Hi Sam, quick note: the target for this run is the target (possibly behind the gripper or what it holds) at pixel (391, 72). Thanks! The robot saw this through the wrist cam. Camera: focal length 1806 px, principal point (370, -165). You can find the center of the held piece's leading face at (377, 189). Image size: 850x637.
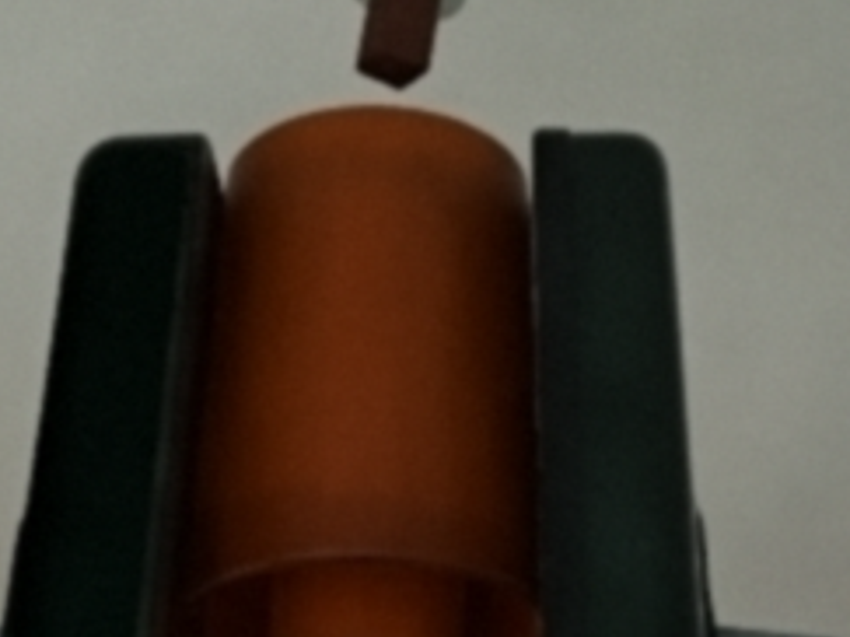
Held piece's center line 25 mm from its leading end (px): (367, 617)
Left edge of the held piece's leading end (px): (224, 178)
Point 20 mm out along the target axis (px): (335, 382)
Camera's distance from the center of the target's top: 11.2 cm
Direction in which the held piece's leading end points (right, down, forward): [0.02, -0.73, 0.68]
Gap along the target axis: 7.0 mm
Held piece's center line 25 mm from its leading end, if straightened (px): (299, 621)
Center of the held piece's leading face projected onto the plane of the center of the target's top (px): (394, 89)
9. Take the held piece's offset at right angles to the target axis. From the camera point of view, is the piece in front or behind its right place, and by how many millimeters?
Behind, 1.9 mm
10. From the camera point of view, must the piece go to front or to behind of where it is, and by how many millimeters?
To front, 1.9 mm
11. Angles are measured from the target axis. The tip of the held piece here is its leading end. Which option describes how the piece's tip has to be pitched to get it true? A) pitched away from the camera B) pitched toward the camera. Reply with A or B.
B
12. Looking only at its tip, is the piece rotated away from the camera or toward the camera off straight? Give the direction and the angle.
Away from the camera, 4°
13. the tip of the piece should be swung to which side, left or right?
right
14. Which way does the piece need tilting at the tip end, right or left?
Right
